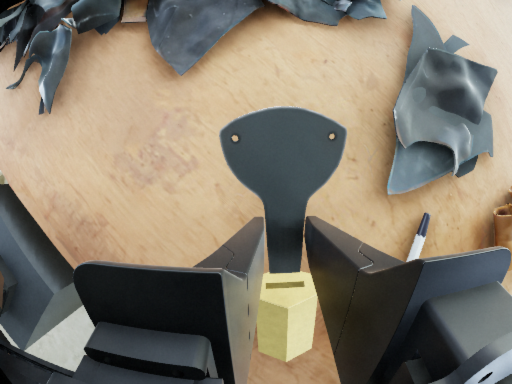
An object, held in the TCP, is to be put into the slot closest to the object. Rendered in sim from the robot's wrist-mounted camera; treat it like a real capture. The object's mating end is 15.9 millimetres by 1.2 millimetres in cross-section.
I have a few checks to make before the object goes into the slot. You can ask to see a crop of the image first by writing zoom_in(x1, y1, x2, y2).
zoom_in(200, 150, 400, 350)
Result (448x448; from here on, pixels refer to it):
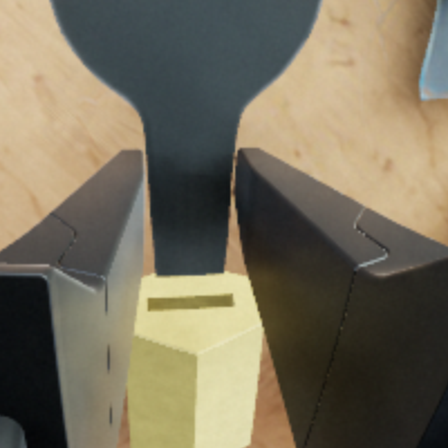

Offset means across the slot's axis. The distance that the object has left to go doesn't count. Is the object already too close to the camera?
Yes

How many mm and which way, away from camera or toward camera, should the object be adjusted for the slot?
4.7 mm away from the camera.

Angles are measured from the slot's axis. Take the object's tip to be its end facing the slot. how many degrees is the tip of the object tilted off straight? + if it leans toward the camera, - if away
-3°

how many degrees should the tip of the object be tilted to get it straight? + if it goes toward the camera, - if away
+3°

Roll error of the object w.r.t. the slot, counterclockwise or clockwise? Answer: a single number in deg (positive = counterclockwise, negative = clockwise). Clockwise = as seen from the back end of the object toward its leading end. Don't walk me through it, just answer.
-1

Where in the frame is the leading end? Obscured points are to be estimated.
(189, 274)

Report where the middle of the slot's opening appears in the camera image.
(190, 302)

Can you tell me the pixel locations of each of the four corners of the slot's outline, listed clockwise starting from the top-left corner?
(146, 298), (232, 293), (235, 306), (147, 311)

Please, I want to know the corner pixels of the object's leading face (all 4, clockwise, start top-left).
(155, 274), (223, 270), (224, 274), (155, 277)

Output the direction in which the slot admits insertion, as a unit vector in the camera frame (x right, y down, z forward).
[0.05, 0.95, 0.29]

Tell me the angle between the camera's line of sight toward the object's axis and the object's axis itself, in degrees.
52°

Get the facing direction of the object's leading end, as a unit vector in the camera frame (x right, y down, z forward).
[0.05, 0.94, 0.35]

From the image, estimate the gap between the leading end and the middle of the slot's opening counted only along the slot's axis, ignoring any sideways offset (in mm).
11.0 mm

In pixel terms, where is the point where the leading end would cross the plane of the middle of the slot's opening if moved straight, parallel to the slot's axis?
(189, 315)
